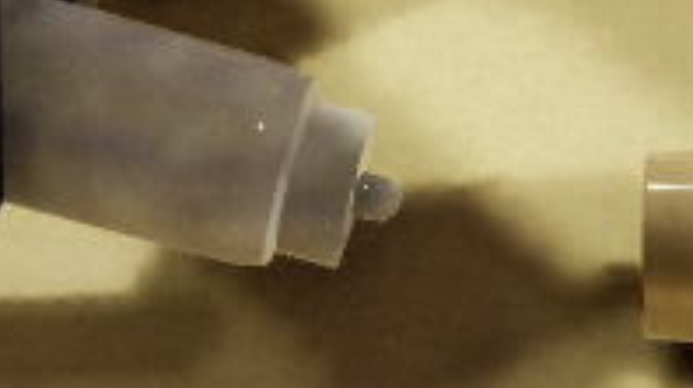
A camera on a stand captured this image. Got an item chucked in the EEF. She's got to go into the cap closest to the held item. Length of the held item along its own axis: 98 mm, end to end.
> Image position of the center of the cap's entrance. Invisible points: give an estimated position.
(646, 245)
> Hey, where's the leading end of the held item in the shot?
(400, 204)
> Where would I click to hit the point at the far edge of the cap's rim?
(650, 244)
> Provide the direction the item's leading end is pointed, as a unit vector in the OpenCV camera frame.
[0.96, 0.27, -0.03]
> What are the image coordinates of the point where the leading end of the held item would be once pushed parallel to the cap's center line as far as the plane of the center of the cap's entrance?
(643, 204)
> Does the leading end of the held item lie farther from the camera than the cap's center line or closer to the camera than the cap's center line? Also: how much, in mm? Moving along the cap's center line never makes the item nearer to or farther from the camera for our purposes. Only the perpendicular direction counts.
Unclear from this view: somewhere between 15.0 mm closer and 6.0 mm farther. A closer look or another angle would help.
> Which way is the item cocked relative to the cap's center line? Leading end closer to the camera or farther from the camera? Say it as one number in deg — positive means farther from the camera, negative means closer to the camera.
12
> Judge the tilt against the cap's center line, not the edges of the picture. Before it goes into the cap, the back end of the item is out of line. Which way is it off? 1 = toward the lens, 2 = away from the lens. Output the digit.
1
